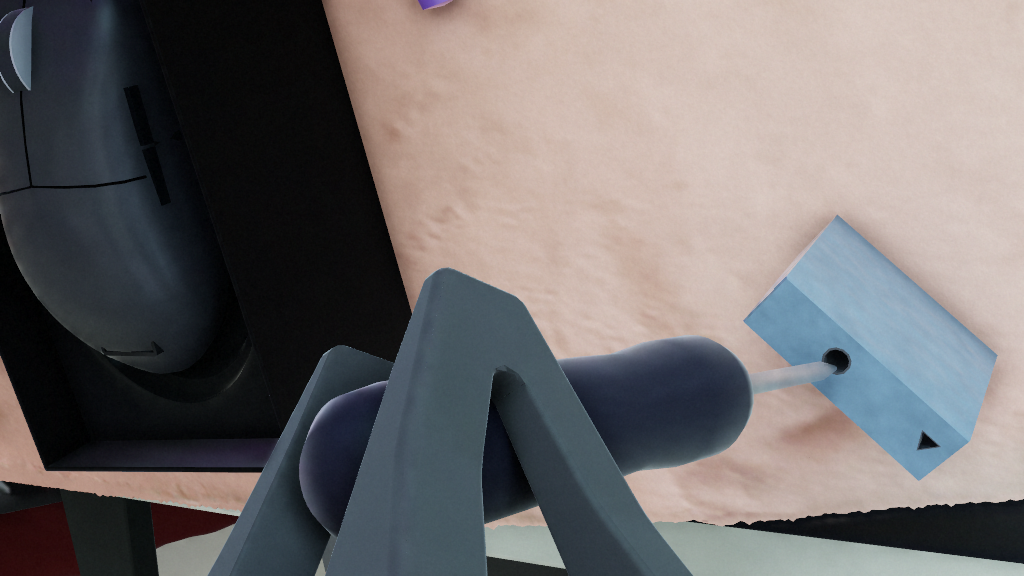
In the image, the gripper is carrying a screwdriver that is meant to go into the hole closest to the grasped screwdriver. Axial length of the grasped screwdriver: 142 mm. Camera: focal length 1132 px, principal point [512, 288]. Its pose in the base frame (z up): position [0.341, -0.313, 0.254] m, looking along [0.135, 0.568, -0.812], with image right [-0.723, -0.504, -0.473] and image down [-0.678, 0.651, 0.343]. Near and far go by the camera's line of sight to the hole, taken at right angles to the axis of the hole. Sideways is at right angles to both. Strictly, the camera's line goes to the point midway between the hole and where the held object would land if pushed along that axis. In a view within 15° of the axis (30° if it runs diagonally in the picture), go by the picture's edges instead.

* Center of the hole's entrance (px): [836, 361]
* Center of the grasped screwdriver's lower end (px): [834, 368]
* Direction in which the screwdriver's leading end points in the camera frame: [0.63, -0.03, 0.78]
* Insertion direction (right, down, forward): [0.47, -0.34, 0.81]
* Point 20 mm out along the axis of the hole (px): [812, 400]
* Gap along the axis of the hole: 3.3 mm
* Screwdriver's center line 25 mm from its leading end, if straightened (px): [803, 419]
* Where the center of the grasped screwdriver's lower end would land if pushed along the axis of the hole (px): [838, 361]

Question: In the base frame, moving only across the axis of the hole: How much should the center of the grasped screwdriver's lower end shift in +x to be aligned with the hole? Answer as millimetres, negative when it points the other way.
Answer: 0.3

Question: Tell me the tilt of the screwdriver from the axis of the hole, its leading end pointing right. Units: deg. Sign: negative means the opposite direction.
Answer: 17

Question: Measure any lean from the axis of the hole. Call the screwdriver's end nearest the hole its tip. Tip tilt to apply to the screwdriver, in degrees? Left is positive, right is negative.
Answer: +17°

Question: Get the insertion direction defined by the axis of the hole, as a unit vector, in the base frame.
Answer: [0.00, 0.00, -1.00]

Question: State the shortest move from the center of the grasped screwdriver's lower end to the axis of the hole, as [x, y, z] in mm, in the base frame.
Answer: [0.3, 0.1, 0.0]

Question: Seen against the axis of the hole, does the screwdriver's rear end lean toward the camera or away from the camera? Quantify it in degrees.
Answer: Toward, 11°
